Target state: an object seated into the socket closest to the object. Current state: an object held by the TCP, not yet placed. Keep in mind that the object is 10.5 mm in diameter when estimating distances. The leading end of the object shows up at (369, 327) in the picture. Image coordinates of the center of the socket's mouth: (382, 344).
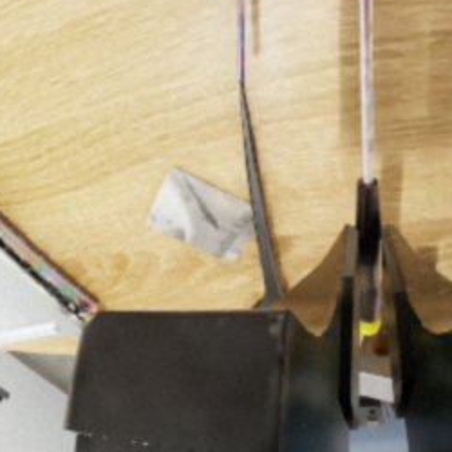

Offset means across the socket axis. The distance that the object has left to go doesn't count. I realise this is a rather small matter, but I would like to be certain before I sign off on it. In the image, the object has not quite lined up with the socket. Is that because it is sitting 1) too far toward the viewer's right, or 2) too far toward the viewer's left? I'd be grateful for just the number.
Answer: 2

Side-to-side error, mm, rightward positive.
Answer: -6 mm

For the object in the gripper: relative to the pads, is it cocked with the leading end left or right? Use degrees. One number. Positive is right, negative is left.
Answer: 0

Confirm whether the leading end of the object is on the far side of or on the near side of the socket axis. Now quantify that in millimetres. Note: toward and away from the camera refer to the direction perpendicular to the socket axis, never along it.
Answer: far side, 6 mm

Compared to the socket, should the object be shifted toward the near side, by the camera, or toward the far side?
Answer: Toward the near side, 6 mm.
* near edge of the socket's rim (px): (383, 355)
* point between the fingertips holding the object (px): (367, 222)
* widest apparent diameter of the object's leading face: 22 px
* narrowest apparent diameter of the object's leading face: 19 px
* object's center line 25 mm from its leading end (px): (368, 296)
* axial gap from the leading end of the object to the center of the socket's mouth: 6 mm
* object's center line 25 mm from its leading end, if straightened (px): (367, 297)
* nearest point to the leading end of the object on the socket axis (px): (382, 338)
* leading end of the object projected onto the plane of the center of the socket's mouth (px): (369, 333)
